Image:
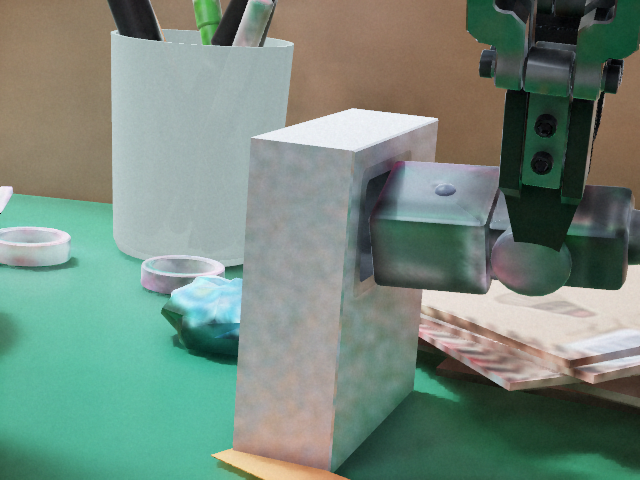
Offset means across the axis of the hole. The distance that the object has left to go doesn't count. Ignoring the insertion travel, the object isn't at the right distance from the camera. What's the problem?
It's too close to the camera.
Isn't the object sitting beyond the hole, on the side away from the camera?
No
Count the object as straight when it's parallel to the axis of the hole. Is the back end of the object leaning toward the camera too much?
No
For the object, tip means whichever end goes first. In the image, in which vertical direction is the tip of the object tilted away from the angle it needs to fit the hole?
Down
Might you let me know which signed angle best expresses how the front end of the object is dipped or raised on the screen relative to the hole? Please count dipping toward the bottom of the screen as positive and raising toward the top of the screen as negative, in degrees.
+4°
